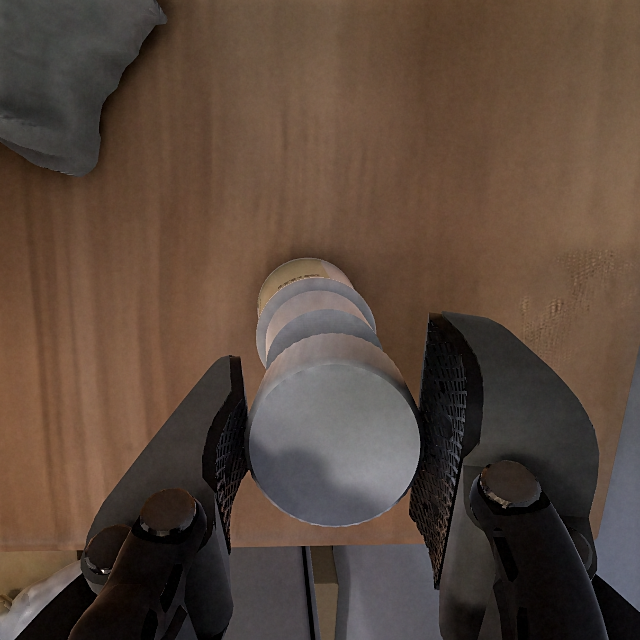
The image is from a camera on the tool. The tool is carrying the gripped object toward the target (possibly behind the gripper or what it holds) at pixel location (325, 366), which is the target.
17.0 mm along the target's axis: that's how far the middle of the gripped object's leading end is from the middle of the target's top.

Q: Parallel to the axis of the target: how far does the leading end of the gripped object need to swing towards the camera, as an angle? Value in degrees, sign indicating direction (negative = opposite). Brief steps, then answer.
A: If it were straight, the gripped object would be seen about 26° from end-on
It's seen about 19° from end-on
Its tail end leans 26 - 19 = 7° closer to the camera, so its leading end points farther from the camera
Answer: +7
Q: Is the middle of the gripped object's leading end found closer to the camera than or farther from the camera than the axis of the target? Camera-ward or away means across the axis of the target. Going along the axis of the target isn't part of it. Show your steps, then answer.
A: Leading end at (332, 406), target at (325, 366)
Gap along the axis ≈ 17.0 mm
Pushed straight on, it lands at (325, 380)
Its miss has a component of 13.2 px farther from the camera
Scale that way ≈ 3.44 px/mm
Offset = 13.2 / 3.44 = 3.8 mm
Answer: Farther
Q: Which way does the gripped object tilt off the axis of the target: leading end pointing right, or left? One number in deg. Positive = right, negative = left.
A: +5
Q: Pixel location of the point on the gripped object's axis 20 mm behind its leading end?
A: (334, 439)
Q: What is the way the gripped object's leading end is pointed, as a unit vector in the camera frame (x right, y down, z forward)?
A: [0.01, -0.18, 0.98]
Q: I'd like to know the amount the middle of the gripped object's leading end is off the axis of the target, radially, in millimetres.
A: 4.0 mm
